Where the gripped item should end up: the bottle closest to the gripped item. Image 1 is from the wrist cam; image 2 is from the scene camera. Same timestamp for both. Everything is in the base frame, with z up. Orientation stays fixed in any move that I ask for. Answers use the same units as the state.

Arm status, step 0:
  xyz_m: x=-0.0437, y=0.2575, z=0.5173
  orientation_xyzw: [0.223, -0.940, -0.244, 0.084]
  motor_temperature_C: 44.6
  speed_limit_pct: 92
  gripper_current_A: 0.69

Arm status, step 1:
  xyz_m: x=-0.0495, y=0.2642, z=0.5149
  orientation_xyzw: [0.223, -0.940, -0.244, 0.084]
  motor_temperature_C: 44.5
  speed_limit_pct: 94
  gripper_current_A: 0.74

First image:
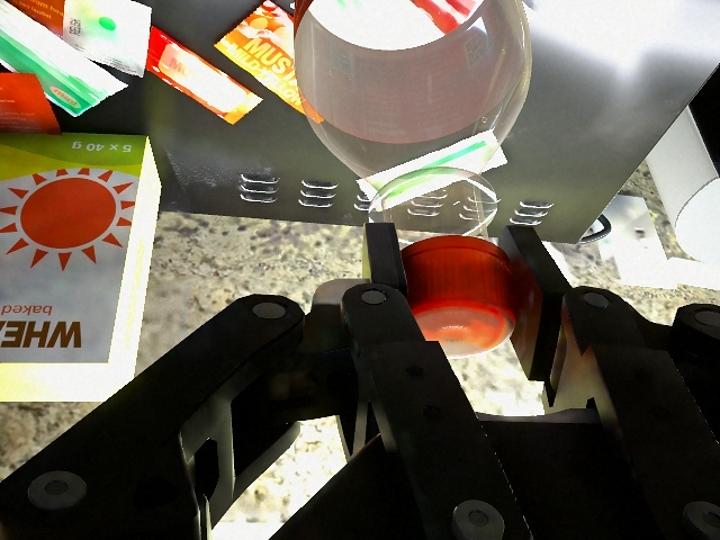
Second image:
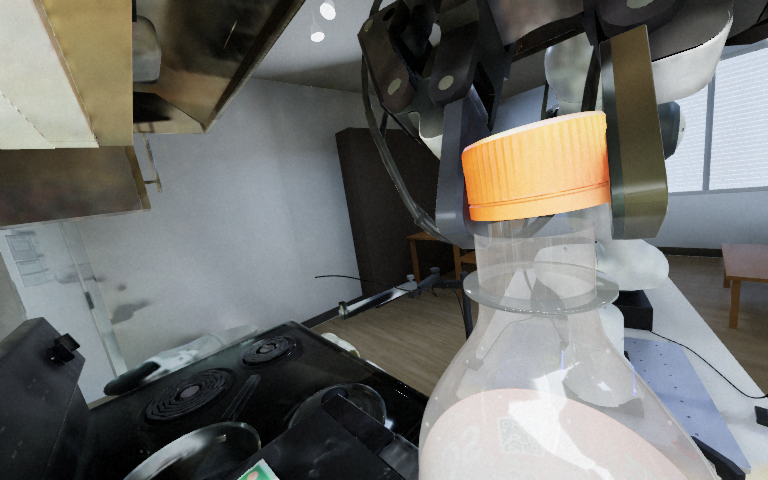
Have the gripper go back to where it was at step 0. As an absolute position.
x=-0.0437, y=0.2575, z=0.5173
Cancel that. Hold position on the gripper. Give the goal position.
x=-0.0495, y=0.2642, z=0.5149
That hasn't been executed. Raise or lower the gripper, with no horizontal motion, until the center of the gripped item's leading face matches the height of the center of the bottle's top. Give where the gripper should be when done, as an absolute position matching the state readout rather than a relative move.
x=-0.0495, y=0.2642, z=0.4974
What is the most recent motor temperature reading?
44.5 C
